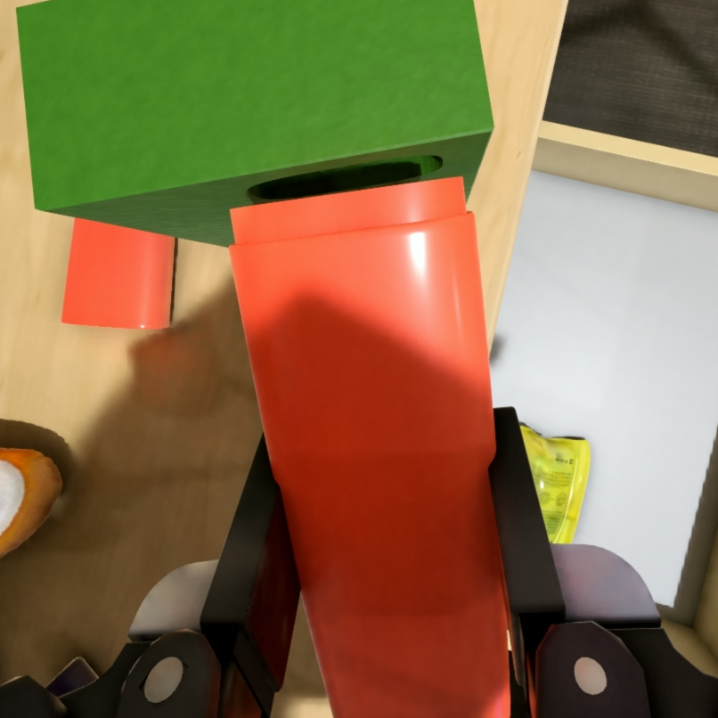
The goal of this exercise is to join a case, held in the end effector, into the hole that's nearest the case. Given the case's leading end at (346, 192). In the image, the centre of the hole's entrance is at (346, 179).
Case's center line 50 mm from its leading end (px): (384, 456)
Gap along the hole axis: 8.3 mm
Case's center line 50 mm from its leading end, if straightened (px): (387, 484)
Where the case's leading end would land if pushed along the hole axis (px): (339, 146)
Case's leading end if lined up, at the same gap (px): (351, 215)

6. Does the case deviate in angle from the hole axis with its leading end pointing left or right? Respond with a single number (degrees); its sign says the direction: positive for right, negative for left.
0

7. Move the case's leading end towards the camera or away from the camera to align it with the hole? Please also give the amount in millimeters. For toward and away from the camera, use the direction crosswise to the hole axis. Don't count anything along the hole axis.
Away, 23.3 mm

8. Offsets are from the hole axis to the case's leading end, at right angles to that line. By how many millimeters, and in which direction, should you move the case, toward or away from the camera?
23.3 mm away from the camera

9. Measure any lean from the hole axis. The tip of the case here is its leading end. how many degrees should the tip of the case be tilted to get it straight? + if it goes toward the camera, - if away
-12°
